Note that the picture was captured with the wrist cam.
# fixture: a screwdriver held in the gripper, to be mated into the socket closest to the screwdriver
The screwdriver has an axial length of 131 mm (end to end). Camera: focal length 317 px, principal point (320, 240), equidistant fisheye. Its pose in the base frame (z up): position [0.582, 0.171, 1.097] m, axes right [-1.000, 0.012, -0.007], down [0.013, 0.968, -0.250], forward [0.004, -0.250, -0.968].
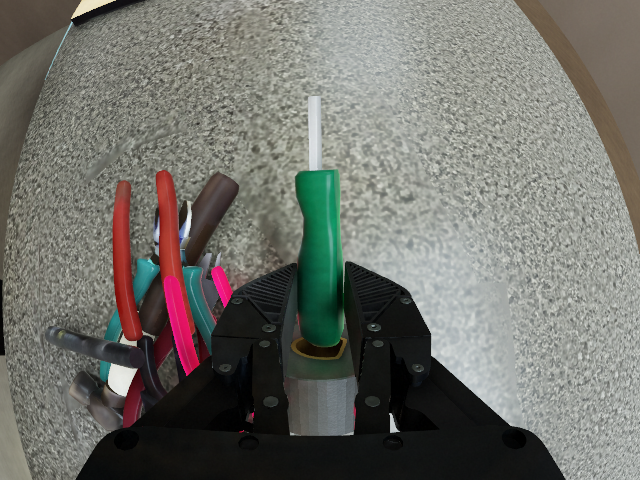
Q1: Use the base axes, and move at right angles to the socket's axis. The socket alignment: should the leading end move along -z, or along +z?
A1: -z
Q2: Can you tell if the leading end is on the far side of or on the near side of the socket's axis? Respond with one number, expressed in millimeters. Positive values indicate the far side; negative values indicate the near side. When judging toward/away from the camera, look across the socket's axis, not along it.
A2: -4
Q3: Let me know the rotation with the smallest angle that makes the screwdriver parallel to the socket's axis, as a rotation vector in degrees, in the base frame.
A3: [5, 0, -1]
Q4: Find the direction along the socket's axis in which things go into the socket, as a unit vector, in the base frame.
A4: [0.00, 0.92, -0.39]
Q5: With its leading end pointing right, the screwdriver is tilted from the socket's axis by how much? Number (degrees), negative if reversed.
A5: 1.0
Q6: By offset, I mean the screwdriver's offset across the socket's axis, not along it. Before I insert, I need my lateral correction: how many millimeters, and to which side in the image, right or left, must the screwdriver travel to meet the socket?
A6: 2 mm, left
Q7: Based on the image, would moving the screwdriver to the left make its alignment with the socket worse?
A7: No
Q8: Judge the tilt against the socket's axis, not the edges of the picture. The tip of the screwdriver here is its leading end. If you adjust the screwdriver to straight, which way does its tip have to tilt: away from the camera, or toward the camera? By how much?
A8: Toward the camera, 5.5 degrees
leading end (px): (323, 342)
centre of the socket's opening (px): (321, 346)
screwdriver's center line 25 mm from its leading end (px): (322, 303)
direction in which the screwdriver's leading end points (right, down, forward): [0.03, 0.97, 0.24]
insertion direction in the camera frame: [0.01, 0.99, 0.15]
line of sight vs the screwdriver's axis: 57.6 degrees
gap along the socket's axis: 5 mm
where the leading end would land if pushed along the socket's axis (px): (324, 349)
